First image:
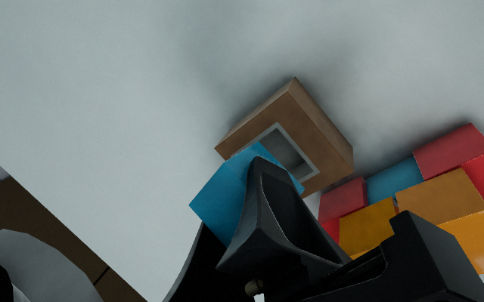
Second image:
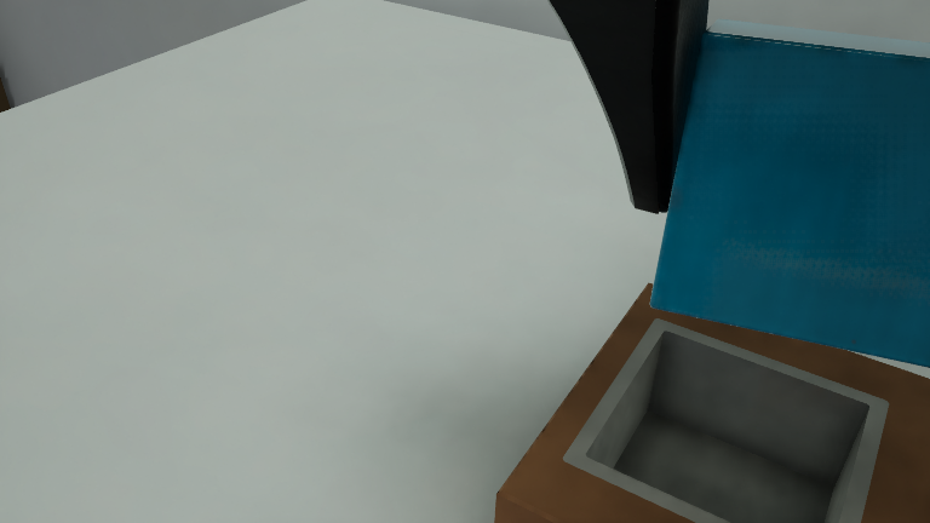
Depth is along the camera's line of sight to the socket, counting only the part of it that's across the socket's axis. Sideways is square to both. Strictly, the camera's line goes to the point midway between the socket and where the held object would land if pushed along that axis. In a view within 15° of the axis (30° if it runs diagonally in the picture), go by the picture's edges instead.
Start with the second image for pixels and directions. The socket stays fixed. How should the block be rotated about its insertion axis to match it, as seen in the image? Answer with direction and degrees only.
clockwise 12 degrees
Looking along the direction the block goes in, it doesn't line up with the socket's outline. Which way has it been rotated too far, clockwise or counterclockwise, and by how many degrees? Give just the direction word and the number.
counterclockwise 12
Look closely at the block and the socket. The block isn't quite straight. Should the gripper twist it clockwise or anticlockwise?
clockwise
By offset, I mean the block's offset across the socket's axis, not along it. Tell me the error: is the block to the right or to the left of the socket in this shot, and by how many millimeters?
To the right, 1.3 millimeters
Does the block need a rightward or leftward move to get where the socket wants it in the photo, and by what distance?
Leftward, 1.3 mm
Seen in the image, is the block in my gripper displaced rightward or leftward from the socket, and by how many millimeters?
Rightward, 1.3 mm
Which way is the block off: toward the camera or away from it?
Away from the camera, 2.8 mm.
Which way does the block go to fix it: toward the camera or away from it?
Toward the camera, 2.8 mm.
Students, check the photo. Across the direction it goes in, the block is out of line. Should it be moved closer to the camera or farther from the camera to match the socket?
Closer
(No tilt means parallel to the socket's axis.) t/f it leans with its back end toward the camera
false
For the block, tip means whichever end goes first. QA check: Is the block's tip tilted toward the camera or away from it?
The tip is tilted 14° toward the camera.
